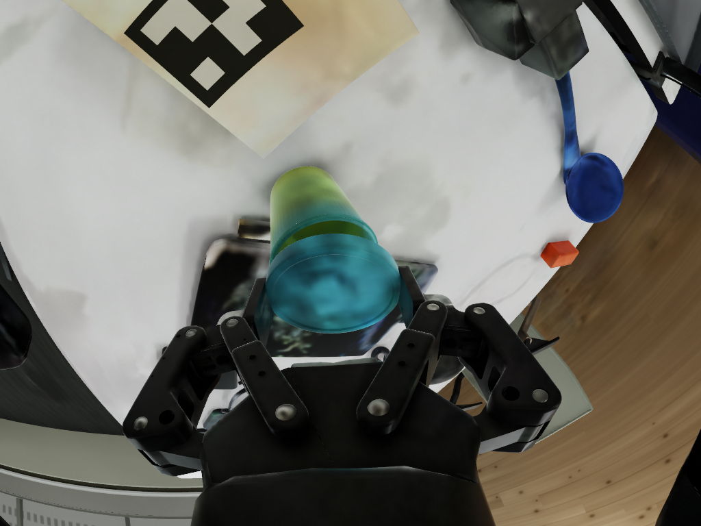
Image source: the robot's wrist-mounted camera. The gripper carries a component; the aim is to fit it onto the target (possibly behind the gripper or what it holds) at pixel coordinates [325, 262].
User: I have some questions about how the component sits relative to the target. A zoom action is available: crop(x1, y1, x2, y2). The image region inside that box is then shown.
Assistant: crop(210, 160, 440, 390)
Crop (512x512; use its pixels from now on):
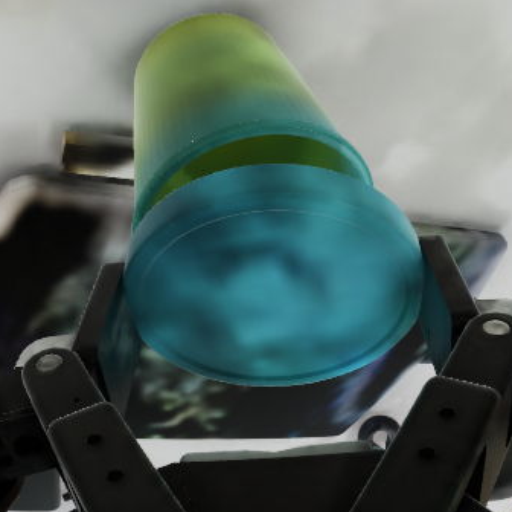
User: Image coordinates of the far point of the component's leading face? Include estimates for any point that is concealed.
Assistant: (299, 356)
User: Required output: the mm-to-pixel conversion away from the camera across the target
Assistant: 2.6
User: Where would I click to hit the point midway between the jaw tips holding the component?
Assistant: (273, 267)
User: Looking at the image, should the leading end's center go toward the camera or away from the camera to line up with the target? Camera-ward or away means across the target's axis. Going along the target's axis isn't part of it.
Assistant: Away
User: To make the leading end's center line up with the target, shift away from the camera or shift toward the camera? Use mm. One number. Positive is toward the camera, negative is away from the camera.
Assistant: -2.8
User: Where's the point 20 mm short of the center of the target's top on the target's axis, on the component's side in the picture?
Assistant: (276, 283)
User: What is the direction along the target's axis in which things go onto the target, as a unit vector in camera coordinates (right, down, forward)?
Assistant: [-0.28, -0.69, 0.66]
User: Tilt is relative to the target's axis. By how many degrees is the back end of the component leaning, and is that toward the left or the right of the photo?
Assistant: 12°, toward the left.
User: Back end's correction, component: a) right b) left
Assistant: a
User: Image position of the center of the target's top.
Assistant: (257, 227)
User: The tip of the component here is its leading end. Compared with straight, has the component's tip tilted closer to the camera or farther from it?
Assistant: Farther from the camera.
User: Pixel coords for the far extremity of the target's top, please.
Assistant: (281, 299)
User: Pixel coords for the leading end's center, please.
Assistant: (273, 276)
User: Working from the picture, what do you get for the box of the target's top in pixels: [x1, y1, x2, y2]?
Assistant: [132, 125, 375, 309]
